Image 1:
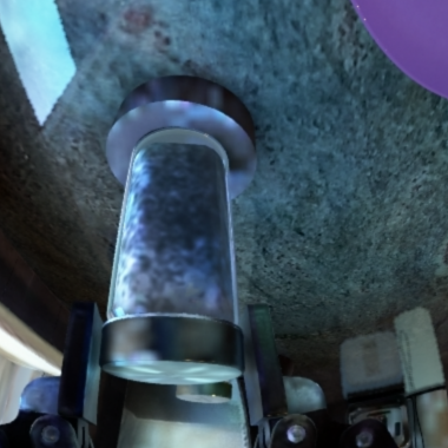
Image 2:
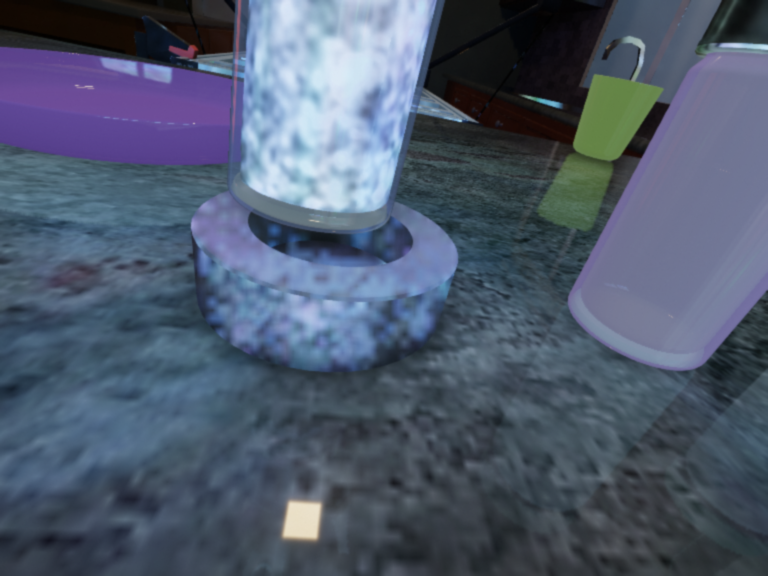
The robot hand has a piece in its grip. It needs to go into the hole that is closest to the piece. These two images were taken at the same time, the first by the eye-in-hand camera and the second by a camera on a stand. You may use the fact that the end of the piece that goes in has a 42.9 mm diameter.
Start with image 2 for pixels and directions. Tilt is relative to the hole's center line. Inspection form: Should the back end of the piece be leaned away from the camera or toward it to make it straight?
The back end should be leaned 4° toward the camera.
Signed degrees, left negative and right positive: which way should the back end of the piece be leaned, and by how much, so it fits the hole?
-3°
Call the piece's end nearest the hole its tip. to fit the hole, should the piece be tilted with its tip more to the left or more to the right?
right
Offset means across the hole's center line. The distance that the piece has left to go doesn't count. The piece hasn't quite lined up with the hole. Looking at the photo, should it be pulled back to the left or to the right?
It should be pulled back to the right.
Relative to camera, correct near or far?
Near
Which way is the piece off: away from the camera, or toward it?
away
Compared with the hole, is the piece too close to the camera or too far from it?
Too far
